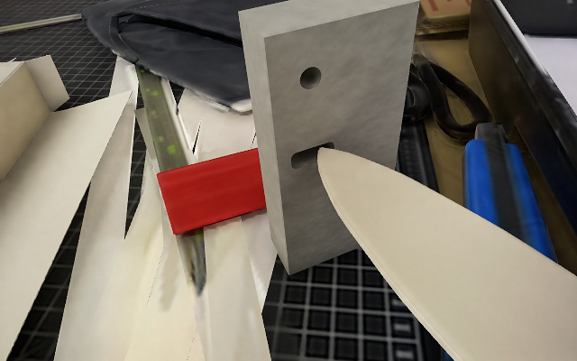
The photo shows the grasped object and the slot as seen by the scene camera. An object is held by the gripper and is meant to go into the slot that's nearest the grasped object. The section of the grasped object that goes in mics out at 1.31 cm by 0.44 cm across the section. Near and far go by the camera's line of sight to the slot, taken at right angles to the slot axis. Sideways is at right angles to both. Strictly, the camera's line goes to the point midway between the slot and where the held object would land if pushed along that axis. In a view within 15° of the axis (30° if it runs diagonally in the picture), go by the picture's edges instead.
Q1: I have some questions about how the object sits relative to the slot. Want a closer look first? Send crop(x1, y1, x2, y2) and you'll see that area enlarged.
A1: crop(180, 100, 410, 330)
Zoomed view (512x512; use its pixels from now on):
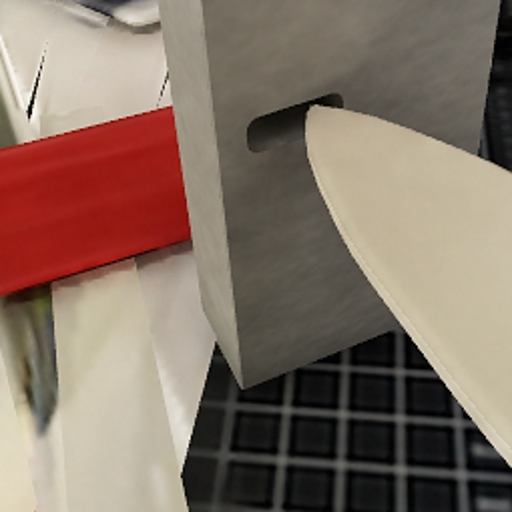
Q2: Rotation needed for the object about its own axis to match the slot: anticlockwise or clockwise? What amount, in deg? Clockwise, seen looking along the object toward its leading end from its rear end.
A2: Clockwise, 8.0°
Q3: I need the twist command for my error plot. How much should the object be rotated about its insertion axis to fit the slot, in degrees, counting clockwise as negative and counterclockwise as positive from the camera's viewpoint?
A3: -8.0°
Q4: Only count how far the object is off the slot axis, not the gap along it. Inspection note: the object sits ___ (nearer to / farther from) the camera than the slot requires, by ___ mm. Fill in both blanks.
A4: Nearer to, 0.7 mm
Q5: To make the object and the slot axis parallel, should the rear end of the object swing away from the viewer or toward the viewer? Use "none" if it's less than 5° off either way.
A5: Away
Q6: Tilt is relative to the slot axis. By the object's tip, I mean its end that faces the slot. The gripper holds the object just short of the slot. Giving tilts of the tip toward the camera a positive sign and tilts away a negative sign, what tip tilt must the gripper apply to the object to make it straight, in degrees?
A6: +12.2°
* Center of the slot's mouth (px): [295, 123]
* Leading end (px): [312, 115]
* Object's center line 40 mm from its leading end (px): [474, 253]
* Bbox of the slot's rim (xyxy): [246, 93, 343, 152]
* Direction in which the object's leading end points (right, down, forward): [-0.36, -0.42, 0.84]
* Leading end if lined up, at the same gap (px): [300, 129]
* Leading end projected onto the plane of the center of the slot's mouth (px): [307, 109]
